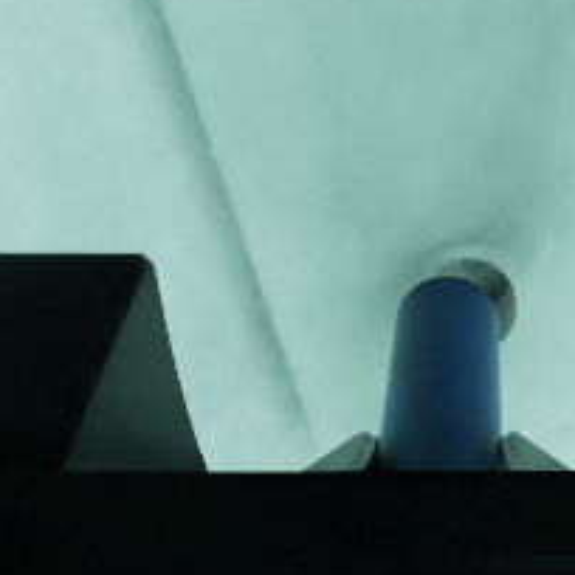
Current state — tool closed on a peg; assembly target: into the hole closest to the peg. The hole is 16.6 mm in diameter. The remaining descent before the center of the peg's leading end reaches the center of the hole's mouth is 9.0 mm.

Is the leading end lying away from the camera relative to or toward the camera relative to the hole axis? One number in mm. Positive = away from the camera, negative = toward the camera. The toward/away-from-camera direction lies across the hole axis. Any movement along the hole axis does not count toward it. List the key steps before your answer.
Leading end at (447, 323), hole at (464, 307)
Gap along the axis ≈ 9.0 mm
Pushed straight in, it lands at (447, 295)
Its miss has a component of 12.4 px toward the camera
Scale that way ≈ 5.79 px/mm
Offset = 12.4 / 5.79 = 2.1 mm
Final answer: -2.1

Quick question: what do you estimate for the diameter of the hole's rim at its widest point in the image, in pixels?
104 px

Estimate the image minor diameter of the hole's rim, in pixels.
96 px

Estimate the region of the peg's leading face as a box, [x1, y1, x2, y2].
[395, 275, 498, 371]

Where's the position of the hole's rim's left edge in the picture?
(412, 308)

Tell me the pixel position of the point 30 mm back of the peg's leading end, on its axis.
(441, 440)

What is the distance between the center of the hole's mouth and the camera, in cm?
20.8 cm

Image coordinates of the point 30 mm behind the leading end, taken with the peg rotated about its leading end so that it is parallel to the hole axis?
(446, 441)
